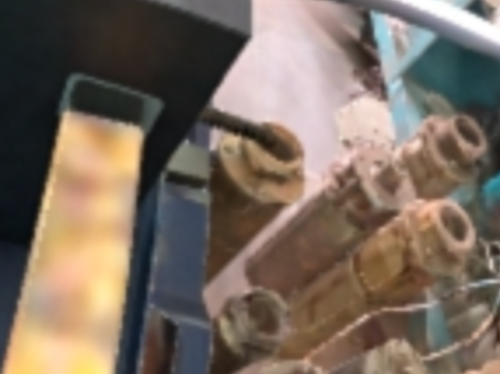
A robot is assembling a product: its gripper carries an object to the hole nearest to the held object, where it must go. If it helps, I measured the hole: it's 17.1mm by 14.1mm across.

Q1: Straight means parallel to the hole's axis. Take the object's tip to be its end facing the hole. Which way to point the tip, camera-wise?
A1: Toward the camera.
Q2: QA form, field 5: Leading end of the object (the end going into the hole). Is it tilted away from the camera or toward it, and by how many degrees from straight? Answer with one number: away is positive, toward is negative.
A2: 8°
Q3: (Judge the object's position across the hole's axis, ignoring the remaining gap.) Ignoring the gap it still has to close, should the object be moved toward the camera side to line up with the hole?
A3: No
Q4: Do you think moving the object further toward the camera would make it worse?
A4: Yes
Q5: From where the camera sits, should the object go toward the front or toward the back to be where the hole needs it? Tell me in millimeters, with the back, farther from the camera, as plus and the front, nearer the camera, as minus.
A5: +4.0 mm
